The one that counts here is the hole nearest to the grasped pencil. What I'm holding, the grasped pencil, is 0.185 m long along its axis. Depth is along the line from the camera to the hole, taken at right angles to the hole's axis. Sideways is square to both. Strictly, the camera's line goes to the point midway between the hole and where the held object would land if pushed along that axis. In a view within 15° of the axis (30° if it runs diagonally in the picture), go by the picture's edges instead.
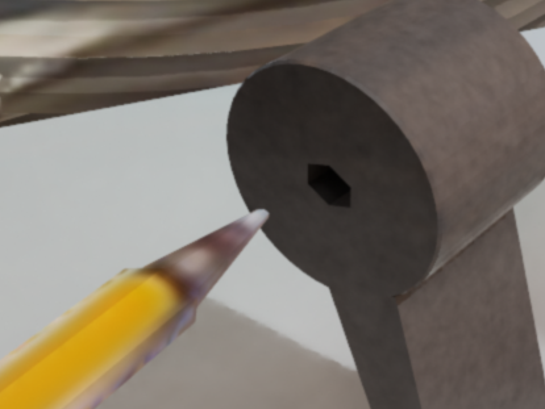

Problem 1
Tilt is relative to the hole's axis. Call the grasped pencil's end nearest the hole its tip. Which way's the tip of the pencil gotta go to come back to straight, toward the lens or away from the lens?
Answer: Toward
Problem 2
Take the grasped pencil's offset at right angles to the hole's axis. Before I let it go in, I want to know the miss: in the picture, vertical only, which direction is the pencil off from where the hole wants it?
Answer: Up
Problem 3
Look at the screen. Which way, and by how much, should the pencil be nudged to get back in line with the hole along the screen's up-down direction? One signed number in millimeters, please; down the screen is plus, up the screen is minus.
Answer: +1.9 mm
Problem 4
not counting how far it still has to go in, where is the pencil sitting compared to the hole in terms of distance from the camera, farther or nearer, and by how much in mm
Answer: farther, 1.9 mm
